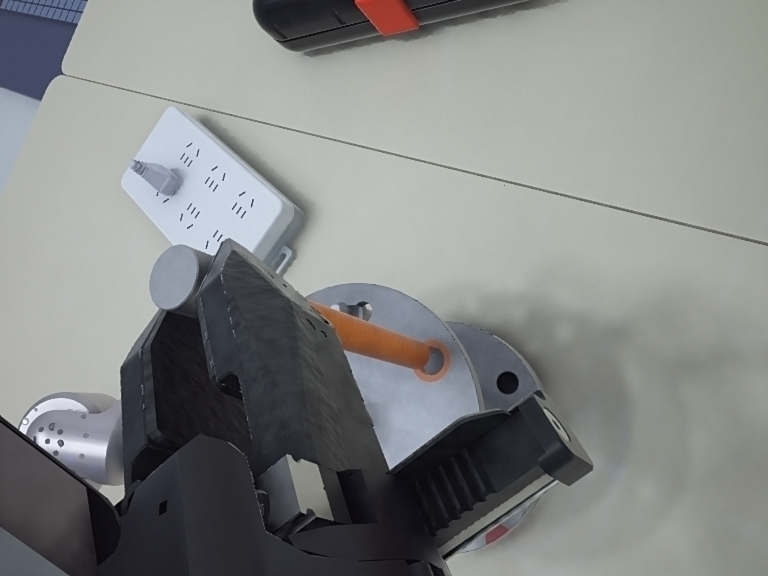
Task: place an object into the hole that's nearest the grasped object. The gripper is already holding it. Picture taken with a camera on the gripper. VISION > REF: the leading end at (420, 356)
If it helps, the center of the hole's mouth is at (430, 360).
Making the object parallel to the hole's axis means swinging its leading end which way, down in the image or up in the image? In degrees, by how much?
Up, 1°

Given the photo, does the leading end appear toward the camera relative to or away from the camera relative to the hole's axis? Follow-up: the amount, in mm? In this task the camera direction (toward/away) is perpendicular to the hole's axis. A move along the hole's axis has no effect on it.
Away, 2.8 mm

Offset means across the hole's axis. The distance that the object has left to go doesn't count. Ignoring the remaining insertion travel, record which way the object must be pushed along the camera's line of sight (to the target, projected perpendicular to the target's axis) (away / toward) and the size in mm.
Toward, 2.8 mm

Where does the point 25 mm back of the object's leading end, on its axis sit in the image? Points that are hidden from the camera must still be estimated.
(392, 347)

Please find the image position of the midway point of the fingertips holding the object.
(206, 270)

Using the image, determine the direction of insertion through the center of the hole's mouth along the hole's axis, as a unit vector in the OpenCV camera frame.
[0.48, 0.22, 0.85]

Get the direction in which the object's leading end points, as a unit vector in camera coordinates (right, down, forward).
[0.48, 0.23, 0.85]

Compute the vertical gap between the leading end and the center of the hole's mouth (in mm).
4.7 mm

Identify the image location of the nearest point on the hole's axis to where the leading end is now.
(426, 359)

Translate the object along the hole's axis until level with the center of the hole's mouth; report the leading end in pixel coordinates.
(425, 357)

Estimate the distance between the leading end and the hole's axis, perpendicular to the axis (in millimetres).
2.9 mm
